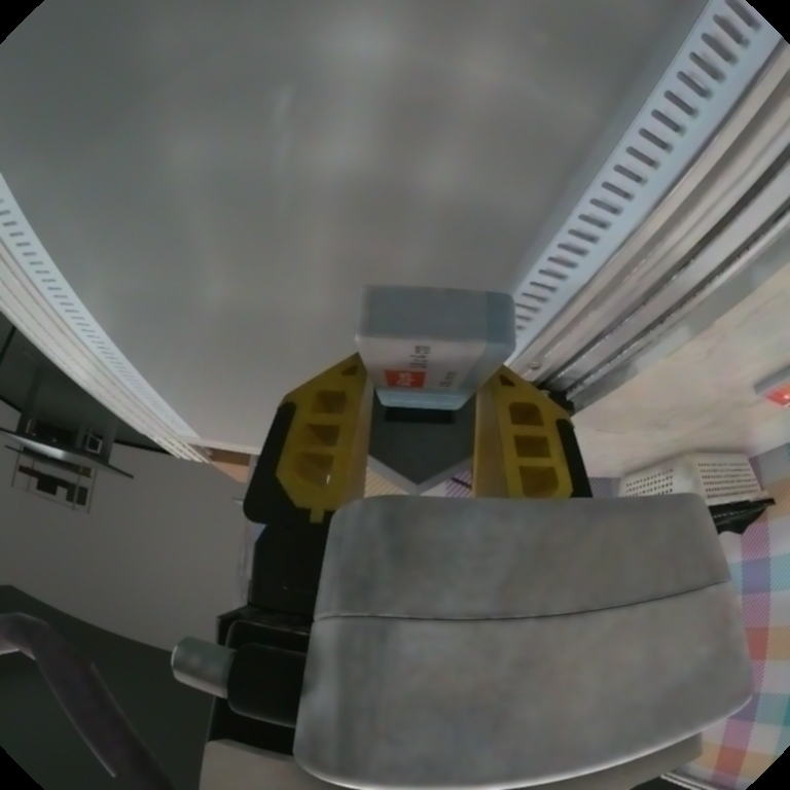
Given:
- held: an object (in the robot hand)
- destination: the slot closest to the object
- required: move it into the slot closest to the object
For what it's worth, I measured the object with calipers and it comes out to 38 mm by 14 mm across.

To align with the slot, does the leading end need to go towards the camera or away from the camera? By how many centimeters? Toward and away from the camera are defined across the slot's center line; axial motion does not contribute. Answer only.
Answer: towards, 0.03 cm
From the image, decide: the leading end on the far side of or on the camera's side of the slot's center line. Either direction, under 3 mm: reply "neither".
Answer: neither
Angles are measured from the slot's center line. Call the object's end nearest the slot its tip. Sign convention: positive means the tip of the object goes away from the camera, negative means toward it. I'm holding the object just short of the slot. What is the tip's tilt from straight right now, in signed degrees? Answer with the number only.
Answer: 14
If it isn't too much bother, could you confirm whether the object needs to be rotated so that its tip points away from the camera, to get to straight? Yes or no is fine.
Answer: No
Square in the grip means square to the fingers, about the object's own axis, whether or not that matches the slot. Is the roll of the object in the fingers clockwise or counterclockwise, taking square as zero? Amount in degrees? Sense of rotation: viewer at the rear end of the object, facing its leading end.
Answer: 0°
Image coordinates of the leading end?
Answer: [421, 393]
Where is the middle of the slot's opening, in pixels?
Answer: [420, 409]
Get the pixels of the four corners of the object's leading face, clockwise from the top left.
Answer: [385, 377], [458, 382], [457, 410], [383, 405]
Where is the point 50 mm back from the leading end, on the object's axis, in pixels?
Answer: [426, 368]
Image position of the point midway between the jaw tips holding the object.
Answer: [426, 358]
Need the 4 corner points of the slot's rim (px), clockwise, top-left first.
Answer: [384, 395], [455, 398], [455, 424], [383, 421]
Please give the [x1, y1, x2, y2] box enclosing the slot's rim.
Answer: [383, 395, 455, 424]
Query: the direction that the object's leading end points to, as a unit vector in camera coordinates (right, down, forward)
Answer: [0.03, 0.18, 0.98]
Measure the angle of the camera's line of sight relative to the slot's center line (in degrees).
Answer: 22°
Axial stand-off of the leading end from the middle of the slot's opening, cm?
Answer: 2.02 cm
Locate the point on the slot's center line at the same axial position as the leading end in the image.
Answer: [421, 394]
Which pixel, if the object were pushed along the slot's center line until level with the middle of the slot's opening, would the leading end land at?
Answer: [419, 409]
